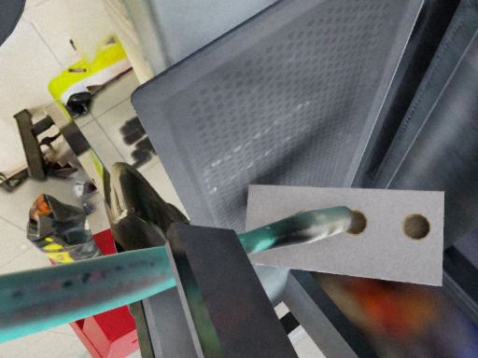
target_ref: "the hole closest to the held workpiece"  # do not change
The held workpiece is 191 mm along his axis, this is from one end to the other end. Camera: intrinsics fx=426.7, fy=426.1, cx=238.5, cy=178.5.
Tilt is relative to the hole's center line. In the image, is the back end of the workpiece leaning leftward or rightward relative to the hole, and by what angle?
Leftward, 16°

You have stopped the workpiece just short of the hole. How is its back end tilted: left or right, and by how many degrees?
Left, 16°

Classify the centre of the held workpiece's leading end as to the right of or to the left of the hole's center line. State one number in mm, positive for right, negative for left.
0.2

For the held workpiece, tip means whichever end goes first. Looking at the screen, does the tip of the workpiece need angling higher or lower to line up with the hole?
Lower

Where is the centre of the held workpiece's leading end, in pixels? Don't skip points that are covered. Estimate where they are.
(343, 218)

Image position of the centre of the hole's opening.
(354, 222)

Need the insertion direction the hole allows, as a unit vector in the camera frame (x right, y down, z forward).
[0.40, 0.15, 0.90]

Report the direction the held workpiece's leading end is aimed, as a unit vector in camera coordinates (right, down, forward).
[0.63, -0.04, 0.77]

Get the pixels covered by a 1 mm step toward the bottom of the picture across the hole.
2.0

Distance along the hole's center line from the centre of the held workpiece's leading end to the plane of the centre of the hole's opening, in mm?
Unclear when looking along the axis: about 16 to 39 mm. A look from the side would help.

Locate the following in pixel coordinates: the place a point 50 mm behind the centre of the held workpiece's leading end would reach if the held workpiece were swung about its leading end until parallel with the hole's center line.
(315, 208)
